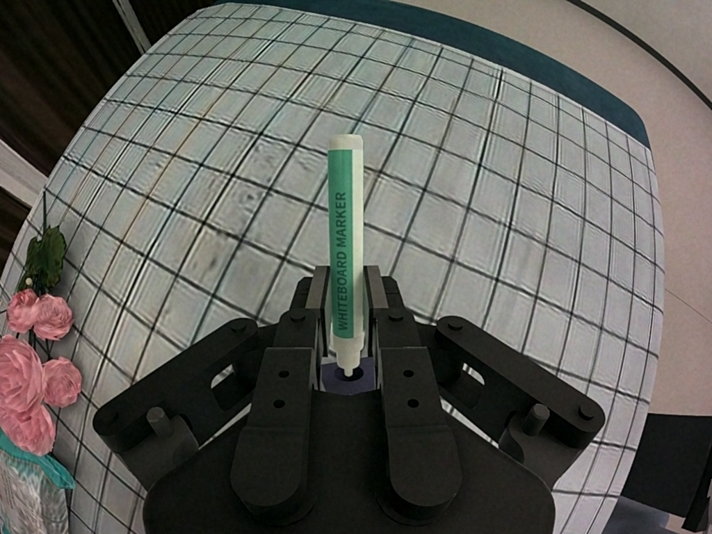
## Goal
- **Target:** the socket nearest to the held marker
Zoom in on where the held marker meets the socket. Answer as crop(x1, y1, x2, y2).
crop(270, 270, 420, 420)
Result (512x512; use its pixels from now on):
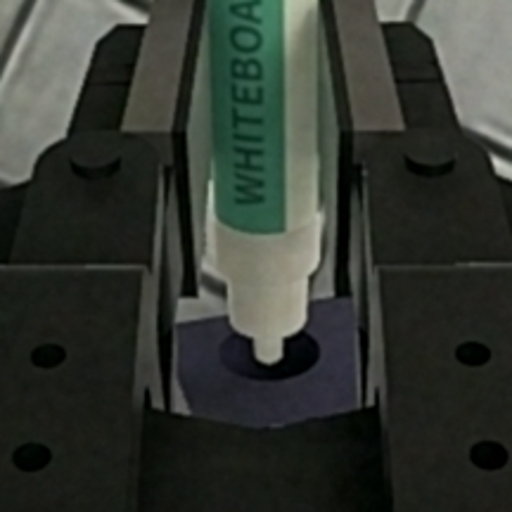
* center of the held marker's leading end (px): (268, 364)
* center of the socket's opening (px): (269, 351)
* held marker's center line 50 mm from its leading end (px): (263, 55)
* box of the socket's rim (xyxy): [218, 324, 320, 381]
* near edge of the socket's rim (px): (270, 381)
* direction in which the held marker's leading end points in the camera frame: [0.00, 0.95, 0.31]
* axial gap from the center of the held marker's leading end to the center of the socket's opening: 2 mm
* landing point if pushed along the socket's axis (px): (269, 376)
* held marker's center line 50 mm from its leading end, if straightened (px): (263, 49)
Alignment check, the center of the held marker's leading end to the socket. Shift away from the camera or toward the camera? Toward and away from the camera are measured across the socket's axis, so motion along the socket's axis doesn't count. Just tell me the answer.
away
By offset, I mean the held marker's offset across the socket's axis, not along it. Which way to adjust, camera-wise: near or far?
Far.
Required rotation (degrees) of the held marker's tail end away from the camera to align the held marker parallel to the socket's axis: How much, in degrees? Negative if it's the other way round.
3.0
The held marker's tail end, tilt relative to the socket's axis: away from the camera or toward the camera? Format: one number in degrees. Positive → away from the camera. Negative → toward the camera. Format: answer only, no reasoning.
-3.0
